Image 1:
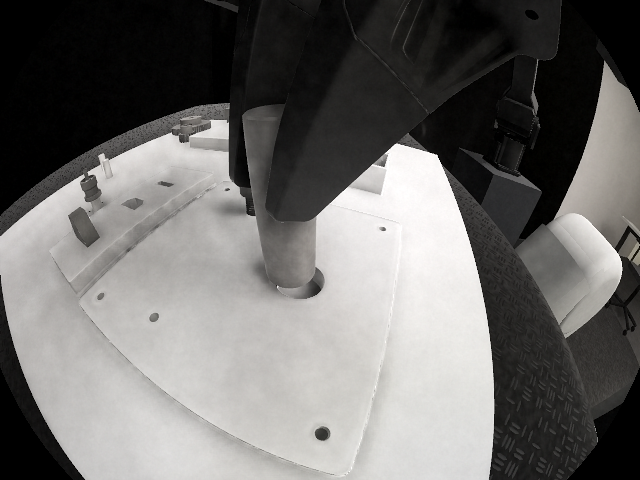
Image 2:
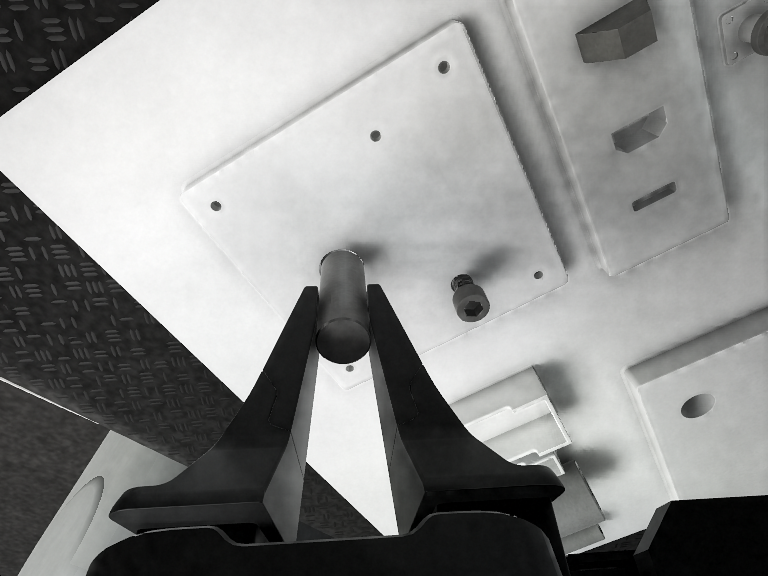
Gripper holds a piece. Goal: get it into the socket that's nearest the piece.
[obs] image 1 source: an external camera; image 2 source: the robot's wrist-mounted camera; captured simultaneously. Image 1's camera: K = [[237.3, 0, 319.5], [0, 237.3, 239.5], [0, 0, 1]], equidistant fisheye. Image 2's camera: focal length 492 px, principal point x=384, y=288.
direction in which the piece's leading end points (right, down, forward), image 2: [-0.08, -0.45, 0.89]

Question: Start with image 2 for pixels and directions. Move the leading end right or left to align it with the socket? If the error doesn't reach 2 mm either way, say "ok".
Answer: ok

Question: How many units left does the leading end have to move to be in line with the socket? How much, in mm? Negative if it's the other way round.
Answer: 0.4
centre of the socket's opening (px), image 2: x=341, y=269
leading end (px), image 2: x=342, y=269

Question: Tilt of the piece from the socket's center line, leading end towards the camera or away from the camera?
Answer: away

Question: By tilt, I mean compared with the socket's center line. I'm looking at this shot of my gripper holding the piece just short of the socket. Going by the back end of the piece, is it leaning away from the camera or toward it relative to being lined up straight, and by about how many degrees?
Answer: Toward the camera, 5°
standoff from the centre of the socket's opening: 6.6 mm
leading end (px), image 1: x=290, y=269
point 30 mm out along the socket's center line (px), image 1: x=303, y=204
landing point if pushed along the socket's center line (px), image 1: x=290, y=282

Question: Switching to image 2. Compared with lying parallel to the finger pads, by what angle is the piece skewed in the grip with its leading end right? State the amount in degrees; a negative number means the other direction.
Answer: 0

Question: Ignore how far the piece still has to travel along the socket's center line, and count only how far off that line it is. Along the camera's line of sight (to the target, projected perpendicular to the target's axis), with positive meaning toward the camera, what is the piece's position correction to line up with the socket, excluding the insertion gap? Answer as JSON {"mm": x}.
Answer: {"mm": -3.6}

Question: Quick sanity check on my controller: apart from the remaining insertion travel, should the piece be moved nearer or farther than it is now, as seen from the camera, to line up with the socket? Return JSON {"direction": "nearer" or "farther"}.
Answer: {"direction": "farther"}
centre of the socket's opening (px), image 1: x=299, y=279
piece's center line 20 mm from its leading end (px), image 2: x=342, y=294
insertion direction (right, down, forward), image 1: [-0.09, 0.78, 0.62]
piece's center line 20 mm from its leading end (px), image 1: x=286, y=220
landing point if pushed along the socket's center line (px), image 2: x=342, y=261
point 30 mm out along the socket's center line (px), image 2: x=343, y=313

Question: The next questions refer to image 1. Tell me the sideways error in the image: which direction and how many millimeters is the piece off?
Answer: Left, 3.1 mm

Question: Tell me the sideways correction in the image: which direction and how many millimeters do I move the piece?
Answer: Right, 3.1 mm
